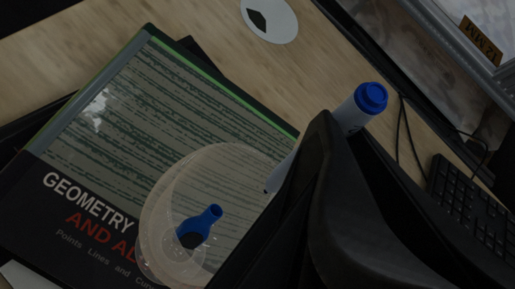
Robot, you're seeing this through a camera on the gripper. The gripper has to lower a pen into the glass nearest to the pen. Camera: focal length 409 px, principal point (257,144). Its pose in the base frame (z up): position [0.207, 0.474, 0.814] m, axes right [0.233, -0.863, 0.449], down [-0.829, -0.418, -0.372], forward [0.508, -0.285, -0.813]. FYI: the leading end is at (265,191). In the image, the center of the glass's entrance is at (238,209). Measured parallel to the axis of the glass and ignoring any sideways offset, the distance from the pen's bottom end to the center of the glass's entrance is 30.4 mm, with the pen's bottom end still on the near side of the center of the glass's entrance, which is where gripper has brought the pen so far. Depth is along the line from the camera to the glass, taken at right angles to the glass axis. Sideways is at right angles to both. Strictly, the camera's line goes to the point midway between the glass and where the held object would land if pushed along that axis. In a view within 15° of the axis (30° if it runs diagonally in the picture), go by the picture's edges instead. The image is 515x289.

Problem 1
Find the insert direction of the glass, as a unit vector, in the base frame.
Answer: [0.00, 0.00, -1.00]

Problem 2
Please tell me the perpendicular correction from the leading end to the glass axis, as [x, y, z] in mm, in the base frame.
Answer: [-1.3, 0.6, 0.0]

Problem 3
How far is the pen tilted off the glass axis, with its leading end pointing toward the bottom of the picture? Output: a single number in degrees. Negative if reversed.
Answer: 4.7

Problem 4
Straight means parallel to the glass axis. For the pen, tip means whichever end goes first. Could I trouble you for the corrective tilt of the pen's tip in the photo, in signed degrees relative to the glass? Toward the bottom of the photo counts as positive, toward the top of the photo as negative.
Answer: -4.7°

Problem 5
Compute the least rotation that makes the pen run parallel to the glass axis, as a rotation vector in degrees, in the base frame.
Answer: [8, 2, 0]

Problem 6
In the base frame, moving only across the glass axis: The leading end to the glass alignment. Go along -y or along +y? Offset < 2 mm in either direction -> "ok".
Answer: ok

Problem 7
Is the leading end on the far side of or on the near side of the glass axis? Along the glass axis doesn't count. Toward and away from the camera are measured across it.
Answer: Far side

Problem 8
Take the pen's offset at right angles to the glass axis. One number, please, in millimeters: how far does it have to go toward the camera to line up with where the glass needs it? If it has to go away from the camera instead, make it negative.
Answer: +1.4 mm

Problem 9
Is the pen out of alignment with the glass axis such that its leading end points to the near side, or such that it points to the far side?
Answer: Far side

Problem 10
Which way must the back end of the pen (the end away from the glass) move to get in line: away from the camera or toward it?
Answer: Away from the camera

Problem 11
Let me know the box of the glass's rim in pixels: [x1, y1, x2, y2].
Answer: [171, 146, 295, 280]

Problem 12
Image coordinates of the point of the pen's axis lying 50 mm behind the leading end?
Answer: (308,153)

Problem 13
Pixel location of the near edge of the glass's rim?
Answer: (180,243)

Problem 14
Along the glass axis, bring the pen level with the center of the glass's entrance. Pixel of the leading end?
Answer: (239,207)

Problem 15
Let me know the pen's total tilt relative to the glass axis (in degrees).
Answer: 8.4°
